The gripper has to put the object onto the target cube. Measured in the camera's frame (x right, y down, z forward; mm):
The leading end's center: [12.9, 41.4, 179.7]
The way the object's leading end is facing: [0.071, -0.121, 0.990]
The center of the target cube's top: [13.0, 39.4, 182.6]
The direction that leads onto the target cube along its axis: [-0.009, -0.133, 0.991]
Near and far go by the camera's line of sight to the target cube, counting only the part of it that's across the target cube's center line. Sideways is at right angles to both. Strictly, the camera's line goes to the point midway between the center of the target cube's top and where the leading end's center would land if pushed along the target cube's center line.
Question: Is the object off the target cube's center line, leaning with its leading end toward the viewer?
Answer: no
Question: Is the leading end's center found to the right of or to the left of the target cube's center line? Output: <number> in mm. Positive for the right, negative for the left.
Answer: -0.5
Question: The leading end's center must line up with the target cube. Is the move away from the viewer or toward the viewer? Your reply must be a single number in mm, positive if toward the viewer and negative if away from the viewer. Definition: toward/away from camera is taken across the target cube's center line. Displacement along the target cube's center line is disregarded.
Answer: +1.5
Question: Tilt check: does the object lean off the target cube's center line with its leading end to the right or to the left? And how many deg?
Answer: right, 4°
